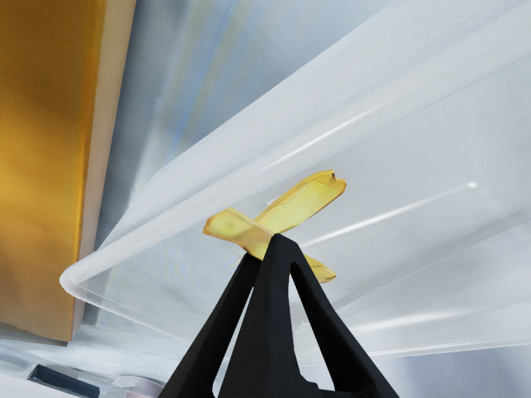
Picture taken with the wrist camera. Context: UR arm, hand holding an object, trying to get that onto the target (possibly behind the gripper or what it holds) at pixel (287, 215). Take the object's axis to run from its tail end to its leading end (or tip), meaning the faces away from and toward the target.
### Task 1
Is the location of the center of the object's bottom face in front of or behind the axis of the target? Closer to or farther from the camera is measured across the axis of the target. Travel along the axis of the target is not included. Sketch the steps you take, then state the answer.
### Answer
Leading end at (276, 251), target at (287, 215)
Gap along the axis ≈ 27.2 mm
Pushed straight on, it lands at (277, 212)
Its miss has a component of 3.4 px toward the viewer
Scale that way ≈ 1.16 px/mm
Offset = 3.4 / 1.16 = 2.9 mm
Answer: In front
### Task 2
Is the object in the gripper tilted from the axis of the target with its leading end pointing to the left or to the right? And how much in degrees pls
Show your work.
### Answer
Leading end at (276, 251)
10 mm back along its center line: (276, 269)
If it were straight, that would be at (275, 269)
The difference has a component of 0.5 px to the right
At about 2.1 px/mm, that's 0.5 / 2.1 = 0.2 mm
Its tail end leans asin(0.2 / 10) = 1° that way, so its leading end points to the left
Answer: Left, 1°
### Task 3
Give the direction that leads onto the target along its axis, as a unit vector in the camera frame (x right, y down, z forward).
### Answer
[0.05, -0.70, 0.71]
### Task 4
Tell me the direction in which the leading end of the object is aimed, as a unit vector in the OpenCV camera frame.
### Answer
[0.03, -0.70, 0.71]
